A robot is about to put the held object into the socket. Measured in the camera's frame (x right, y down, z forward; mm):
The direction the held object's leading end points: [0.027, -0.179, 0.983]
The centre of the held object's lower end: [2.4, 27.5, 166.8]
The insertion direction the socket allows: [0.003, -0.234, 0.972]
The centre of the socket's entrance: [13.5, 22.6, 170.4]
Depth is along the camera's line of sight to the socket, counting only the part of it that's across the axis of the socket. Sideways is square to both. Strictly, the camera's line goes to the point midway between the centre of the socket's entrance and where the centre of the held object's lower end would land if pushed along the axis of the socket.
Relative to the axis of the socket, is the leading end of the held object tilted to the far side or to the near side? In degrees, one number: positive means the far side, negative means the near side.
+3.3
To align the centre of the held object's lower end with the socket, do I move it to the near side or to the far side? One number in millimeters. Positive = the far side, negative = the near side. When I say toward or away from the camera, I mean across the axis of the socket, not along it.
-3
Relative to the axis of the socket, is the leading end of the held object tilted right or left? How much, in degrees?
right, 1.0 degrees
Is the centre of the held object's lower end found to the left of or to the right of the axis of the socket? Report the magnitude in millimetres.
left, 11 mm
